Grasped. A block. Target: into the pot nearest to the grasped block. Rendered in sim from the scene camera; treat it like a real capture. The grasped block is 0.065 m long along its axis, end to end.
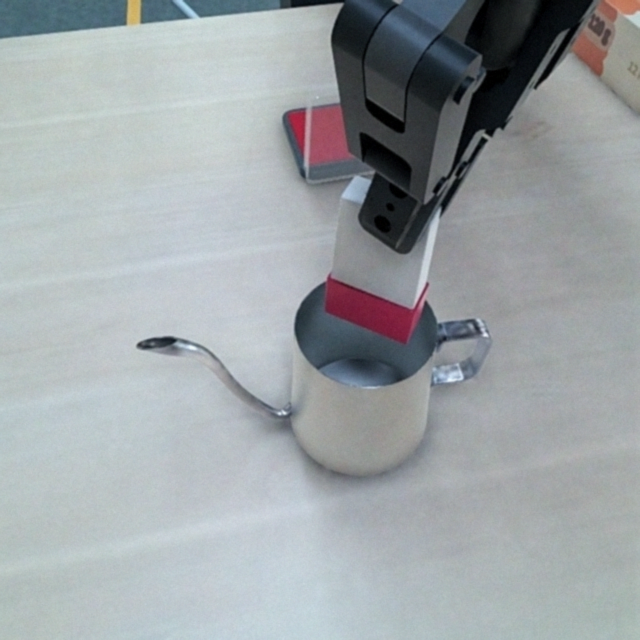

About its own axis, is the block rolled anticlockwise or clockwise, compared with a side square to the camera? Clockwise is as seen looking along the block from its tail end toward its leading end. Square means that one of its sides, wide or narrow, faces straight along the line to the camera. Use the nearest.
clockwise
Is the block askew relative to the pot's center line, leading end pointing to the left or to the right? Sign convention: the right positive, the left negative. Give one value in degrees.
-2
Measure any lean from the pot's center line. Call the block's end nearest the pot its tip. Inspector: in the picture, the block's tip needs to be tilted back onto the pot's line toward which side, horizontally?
Right
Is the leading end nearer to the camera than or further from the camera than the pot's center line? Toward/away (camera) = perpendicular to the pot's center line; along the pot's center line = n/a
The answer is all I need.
further
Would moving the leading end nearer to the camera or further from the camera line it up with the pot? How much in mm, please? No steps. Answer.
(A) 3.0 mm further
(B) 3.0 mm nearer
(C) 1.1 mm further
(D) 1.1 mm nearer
B
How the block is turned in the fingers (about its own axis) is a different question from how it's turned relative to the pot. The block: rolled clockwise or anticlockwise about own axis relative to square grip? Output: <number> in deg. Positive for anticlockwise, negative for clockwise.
9
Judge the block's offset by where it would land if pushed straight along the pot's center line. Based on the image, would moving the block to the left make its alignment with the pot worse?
No
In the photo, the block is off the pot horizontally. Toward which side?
The right side
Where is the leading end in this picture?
[372, 313]
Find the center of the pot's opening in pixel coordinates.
[365, 326]
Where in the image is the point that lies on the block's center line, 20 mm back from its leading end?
[377, 284]
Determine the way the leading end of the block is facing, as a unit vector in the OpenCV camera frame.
[-0.03, 0.60, 0.80]
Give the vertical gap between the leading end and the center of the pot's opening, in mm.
5.4 mm
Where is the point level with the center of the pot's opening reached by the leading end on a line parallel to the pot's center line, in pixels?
[371, 321]
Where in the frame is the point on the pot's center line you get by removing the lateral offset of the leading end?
[366, 318]
